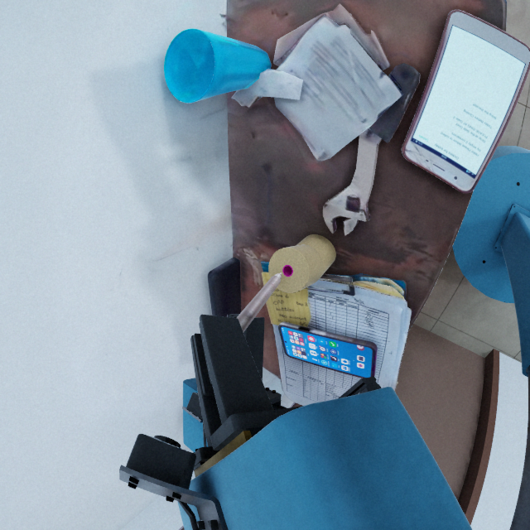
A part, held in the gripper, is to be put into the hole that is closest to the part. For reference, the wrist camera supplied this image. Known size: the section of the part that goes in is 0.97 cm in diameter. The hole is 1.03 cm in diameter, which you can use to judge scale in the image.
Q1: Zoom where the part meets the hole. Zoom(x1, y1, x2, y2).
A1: zoom(230, 220, 330, 320)
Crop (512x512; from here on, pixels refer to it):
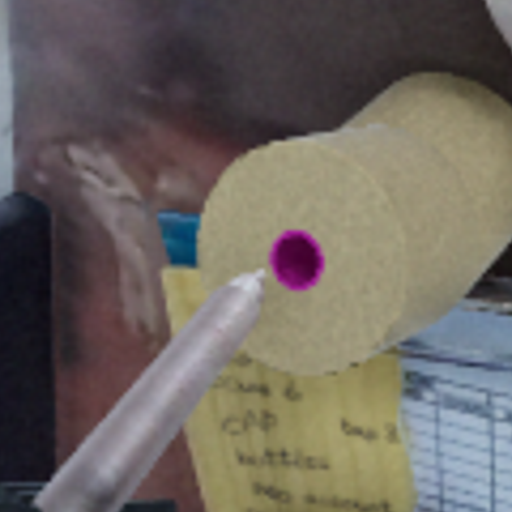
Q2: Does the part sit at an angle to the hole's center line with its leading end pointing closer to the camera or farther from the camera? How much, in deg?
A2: Farther, 10.8°
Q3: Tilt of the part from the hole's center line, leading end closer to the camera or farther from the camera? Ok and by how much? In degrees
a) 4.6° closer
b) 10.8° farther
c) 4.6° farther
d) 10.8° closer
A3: b
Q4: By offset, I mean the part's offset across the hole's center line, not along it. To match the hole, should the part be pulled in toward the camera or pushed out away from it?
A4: Pushed out
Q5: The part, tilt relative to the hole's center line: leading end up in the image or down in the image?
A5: Up
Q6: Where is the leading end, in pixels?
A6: [263, 272]
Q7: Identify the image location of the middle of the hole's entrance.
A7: [296, 260]
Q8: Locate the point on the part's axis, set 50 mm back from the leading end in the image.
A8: [182, 373]
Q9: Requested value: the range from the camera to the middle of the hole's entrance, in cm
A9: 28.2 cm
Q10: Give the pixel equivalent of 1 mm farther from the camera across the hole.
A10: 4.2
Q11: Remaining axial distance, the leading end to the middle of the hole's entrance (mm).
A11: 16.7 mm
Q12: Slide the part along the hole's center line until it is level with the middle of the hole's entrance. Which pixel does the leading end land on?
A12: [303, 258]
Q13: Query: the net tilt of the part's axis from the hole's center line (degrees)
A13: 16.9°
